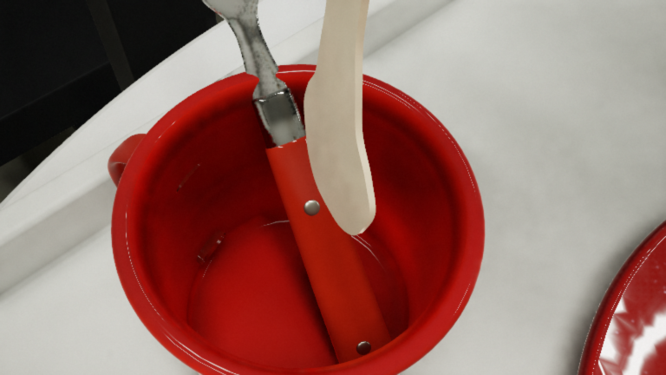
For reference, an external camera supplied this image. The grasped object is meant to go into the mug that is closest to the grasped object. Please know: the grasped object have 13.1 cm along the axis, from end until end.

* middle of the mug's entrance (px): [305, 203]
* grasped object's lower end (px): [329, 204]
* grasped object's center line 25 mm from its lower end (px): [336, 142]
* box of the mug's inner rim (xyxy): [133, 76, 469, 373]
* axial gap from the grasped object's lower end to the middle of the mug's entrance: 3.4 mm
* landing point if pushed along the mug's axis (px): [329, 211]

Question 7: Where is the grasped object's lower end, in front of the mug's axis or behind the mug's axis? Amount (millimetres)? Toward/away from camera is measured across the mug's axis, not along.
1.9 mm in front

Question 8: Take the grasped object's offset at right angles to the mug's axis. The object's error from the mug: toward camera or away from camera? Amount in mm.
Toward camera, 1.9 mm.

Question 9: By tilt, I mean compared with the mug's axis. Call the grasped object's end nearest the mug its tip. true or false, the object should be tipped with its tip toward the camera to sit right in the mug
false

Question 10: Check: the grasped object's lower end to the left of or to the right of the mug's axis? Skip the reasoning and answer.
right

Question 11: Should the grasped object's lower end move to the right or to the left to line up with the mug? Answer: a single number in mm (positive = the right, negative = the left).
-6.1
